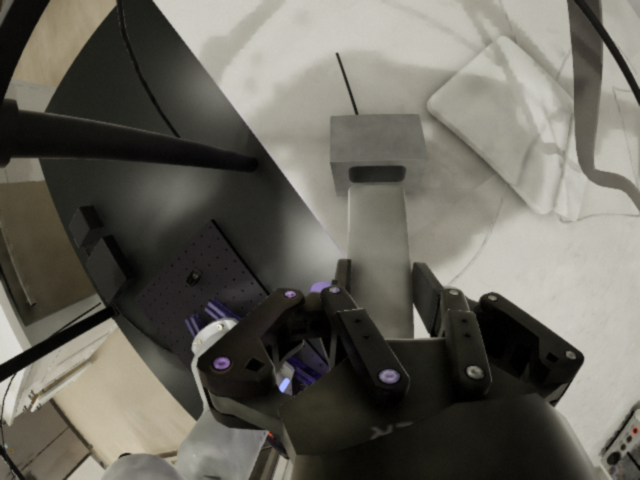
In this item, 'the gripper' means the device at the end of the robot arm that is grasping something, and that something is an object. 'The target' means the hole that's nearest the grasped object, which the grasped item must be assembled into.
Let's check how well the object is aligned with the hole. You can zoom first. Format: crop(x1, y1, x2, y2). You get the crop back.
crop(250, 100, 510, 360)
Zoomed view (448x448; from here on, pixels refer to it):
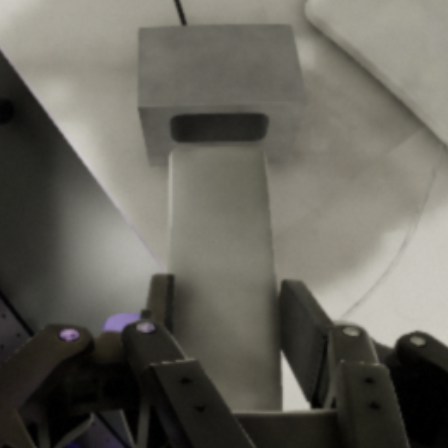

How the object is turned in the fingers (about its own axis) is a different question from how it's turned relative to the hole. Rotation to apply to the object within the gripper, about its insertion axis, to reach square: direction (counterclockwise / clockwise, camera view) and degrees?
clockwise, 7°

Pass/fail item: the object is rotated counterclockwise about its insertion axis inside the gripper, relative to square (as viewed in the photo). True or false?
True

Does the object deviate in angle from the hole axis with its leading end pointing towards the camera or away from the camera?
Away

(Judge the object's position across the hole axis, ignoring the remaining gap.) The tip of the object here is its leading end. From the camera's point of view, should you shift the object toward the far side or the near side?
The far side

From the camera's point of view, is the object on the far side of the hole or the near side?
The near side

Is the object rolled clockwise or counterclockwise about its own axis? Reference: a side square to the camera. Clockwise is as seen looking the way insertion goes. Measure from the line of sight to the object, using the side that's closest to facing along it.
Clockwise

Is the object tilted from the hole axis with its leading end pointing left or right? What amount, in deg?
0°

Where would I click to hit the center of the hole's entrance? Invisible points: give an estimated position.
(219, 128)

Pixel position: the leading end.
(216, 155)

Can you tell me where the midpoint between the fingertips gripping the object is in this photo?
(225, 300)

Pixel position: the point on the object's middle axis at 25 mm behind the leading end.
(219, 207)

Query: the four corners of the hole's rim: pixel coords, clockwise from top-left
(168, 114), (270, 112), (264, 141), (171, 143)

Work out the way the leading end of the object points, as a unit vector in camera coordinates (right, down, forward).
[0.06, -0.90, 0.43]

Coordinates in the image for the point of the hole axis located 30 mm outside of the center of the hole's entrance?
(223, 189)

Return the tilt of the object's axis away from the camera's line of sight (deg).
55

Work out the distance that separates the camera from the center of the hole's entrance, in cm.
22.3 cm

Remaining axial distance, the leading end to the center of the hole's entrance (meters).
0.0167 m

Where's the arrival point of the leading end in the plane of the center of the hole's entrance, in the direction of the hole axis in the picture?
(214, 122)
